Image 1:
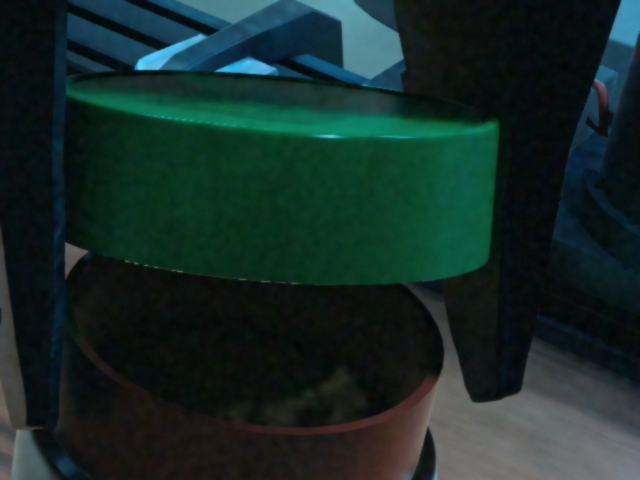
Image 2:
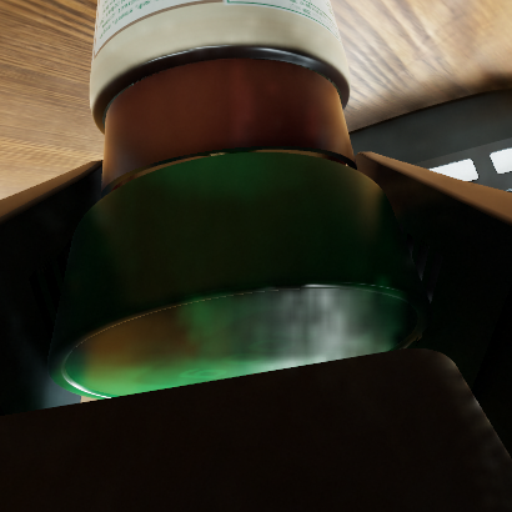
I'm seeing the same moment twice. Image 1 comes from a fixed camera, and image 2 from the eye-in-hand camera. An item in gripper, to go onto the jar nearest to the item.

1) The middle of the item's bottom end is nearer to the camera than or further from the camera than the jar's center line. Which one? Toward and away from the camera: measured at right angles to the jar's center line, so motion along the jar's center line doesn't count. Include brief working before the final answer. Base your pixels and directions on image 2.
Image 2: leading end at [238, 250], jar at [233, 192]
Image 1: leading end at [265, 234], jar at [255, 317]
Let g be the gap along the axis, d the offset away from image 2's camera, and s the offset to the right in image 2
s ≈ -0.1 mm
In image 2 it looks 12.4 mm out along the axis: 0.97 g + 0.24 d = 12.4
In image 1 it looks 12.6 mm out along the axis: 0.85 g - 0.5 d + 0.18 s = 12.6
Solving: g = 13.4 mm, d = -2.5 mm
Answer: nearer
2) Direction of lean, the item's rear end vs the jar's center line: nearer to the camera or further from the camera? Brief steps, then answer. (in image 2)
If it were straight, the item would be seen about 84° from end-on
It's seen about 64° from end-on
Its rear end leans 84 - 64 = 20° nearer to the camera, so its leading end points further from the camera
Answer: nearer
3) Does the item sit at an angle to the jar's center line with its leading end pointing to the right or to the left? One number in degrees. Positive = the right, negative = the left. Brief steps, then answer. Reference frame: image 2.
Leading end at [238, 250]
20 mm back along its center line: [248, 357]
If it were straight, that would be at [249, 359]
The difference has a component of 0.3 px to the left
At about 5.36 px/mm, that's 0.3 / 5.36 = 0.1 mm
Its rear end leans asin(0.1 / 20) = 0° that way
Answer: 0
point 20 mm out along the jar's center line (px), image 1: [278, 204]
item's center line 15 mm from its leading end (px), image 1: [273, 135]
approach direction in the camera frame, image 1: [-0.18, 0.85, 0.49]
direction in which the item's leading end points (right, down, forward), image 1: [-0.09, 0.98, 0.19]
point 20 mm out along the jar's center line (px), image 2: [242, 284]
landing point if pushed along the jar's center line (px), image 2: [232, 190]
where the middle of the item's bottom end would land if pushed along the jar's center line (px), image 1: [250, 309]
